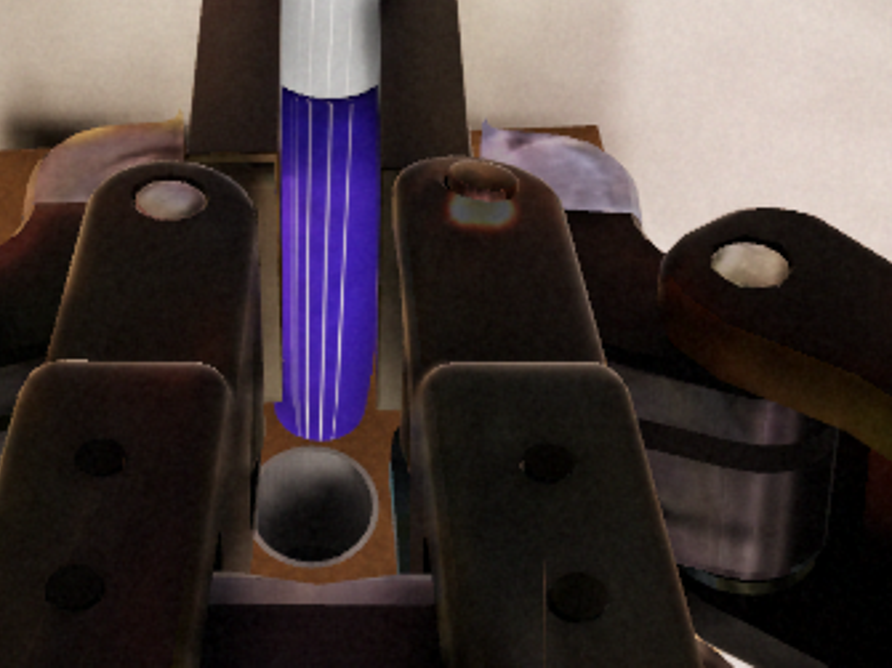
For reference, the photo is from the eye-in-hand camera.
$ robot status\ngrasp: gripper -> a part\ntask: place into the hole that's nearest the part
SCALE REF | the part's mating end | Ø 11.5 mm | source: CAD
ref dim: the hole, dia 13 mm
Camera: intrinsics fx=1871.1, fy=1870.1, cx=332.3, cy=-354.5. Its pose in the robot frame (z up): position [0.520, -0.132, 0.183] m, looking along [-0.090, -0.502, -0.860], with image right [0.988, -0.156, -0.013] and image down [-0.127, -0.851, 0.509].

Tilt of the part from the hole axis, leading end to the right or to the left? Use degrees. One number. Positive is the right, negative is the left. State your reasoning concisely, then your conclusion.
Leading end at [319, 403]
30 mm back along its center line: [325, 174]
If it were straight, that would be at [322, 196]
The difference has a component of 2.9 px to the right
At about 10.5 px/mm, that's 2.9 / 10.5 = 0.3 mm
Its rear end leans asin(0.3 / 30) = 1° that way, so its leading end points to the left
Answer: -1

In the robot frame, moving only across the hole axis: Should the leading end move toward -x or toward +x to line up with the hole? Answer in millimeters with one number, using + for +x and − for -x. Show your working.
Move to the right ≈ -0.8 mm, along [0.99, -0.17, -0.01]
Move away from the viewer ≈ -0.8 mm, along [-0.01, 0.00, -1.00]
x: -0.8 × 0.99 + -0.8 × -0.01 = -0.8 mm
Answer: -0.8

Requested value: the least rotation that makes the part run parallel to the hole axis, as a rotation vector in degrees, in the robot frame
[6, -1, 0]

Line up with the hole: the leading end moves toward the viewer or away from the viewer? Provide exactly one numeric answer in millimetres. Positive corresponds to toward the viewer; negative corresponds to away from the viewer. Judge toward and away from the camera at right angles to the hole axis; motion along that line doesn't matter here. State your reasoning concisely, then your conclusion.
Leading end at [319, 403], hole at [311, 505]
Gap along the axis ≈ 15.5 mm
Pushed straight in, it lands at [318, 498]
Its miss has a component of 7.0 px away from the viewer
Scale that way ≈ 8.46 px/mm
Offset = 7.0 / 8.46 = 0.8 mm
Answer: 0.8

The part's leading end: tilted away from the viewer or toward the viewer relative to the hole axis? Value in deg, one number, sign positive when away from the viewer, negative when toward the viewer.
-6

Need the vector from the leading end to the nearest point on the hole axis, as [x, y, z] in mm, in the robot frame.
[-0.8, 0.1, 0.8]
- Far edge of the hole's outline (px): [312, 451]
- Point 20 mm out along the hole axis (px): [312, 381]
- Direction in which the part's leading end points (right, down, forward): [-0.02, 0.91, 0.42]
